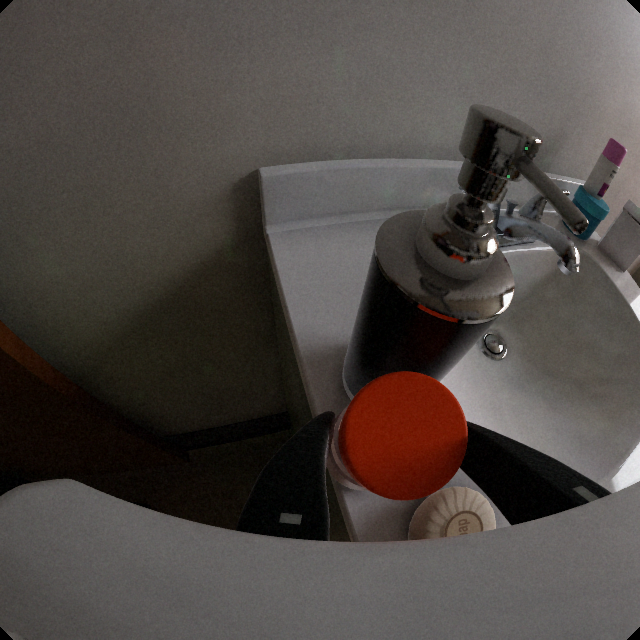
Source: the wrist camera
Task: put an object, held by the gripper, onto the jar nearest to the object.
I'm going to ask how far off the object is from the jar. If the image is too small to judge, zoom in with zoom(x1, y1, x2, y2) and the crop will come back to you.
zoom(320, 370, 510, 560)
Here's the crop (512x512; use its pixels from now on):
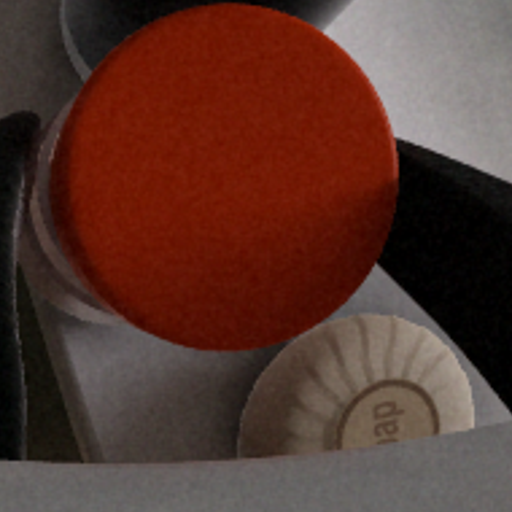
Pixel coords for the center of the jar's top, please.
(162, 181)
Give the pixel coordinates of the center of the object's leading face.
(210, 183)
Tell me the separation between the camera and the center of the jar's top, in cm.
16.9 cm
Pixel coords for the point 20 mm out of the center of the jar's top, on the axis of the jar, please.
(188, 157)
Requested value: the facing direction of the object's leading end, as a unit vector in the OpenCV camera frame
[-0.01, 0.46, 0.89]
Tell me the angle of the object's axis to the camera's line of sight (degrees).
16
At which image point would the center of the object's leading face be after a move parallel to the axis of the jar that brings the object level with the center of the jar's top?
(174, 210)
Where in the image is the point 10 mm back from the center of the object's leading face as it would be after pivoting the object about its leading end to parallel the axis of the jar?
(228, 170)
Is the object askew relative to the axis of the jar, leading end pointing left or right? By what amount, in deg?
2° right
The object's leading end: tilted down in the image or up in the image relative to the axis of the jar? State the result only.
up
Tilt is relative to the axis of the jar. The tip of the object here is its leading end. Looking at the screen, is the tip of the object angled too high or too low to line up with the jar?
Too high
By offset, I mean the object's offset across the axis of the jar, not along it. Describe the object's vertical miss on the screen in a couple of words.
Too far down
